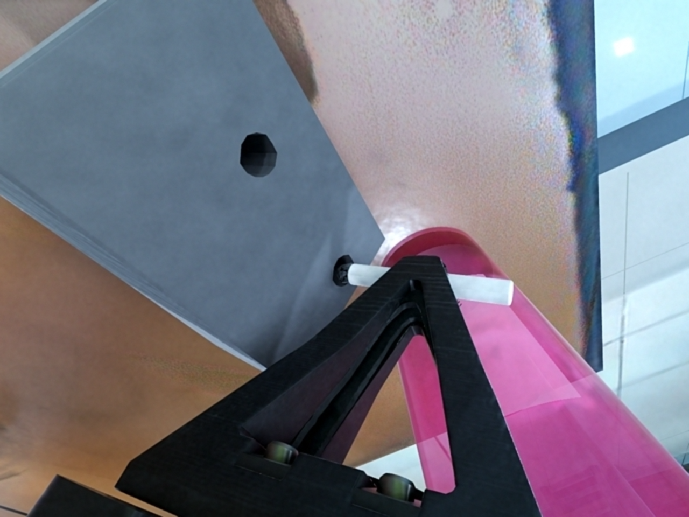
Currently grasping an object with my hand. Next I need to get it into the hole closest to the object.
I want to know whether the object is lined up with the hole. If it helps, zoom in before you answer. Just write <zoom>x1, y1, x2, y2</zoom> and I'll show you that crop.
<zoom>300, 220, 400, 320</zoom>
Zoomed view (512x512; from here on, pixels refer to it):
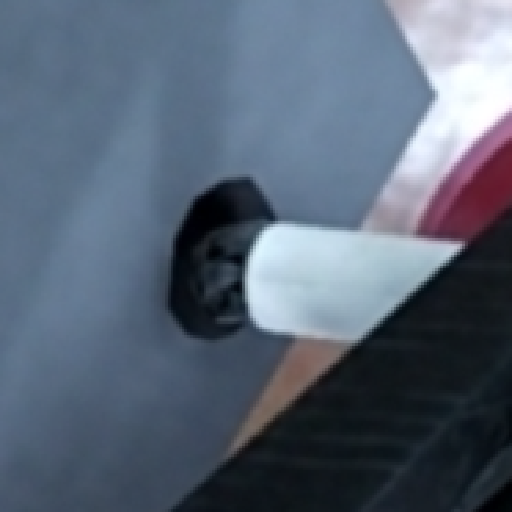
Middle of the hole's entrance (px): (225, 263)
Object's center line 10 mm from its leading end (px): (336, 281)
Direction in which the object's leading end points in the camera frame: [-0.88, -0.09, 0.47]
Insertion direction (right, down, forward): [-0.76, -0.17, 0.63]
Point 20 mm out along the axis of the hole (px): (481, 328)
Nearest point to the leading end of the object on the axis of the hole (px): (243, 268)
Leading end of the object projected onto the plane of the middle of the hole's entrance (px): (175, 259)
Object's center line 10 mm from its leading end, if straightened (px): (318, 296)
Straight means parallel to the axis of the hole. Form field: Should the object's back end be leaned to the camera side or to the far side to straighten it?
The back end should be leaned 10° to the camera side.
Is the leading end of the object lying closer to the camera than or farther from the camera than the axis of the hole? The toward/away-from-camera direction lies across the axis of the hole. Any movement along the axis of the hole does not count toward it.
Closer
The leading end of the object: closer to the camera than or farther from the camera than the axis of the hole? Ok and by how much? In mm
Closer, 5.1 mm
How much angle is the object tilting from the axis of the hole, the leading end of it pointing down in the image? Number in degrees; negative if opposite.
+7
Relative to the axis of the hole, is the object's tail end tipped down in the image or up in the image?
Up
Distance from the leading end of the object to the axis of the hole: 5.1 mm
